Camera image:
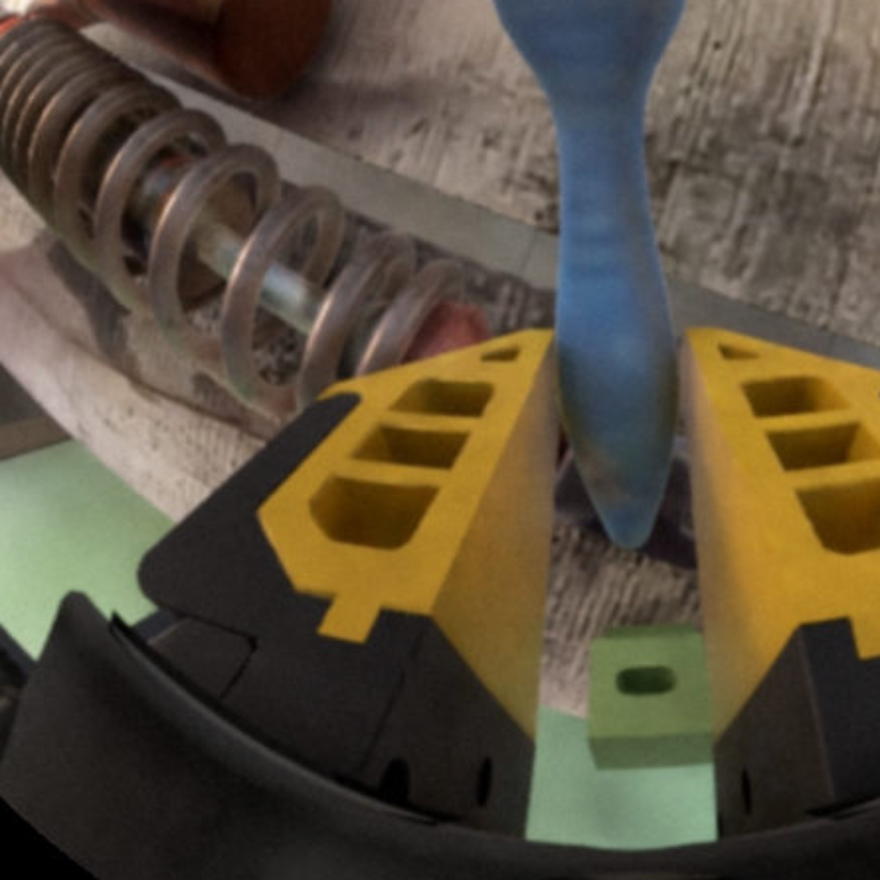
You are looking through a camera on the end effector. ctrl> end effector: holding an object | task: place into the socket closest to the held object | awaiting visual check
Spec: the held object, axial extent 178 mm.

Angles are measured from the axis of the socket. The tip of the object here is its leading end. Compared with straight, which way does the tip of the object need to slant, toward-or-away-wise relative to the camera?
Toward the camera
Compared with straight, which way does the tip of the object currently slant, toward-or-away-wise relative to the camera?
Away from the camera
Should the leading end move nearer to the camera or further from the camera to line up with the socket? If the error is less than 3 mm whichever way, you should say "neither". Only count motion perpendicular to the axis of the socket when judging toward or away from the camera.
nearer
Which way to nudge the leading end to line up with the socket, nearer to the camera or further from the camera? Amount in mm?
8 mm nearer
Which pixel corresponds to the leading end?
[630, 544]
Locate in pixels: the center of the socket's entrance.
[646, 680]
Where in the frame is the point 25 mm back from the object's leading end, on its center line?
[623, 453]
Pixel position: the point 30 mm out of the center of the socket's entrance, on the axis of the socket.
[638, 609]
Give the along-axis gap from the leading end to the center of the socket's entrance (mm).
42
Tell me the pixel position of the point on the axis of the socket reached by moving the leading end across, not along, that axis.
[634, 573]
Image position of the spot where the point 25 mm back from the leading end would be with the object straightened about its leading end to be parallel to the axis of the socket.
[620, 448]
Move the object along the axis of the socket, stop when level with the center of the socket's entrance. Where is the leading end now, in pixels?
[642, 654]
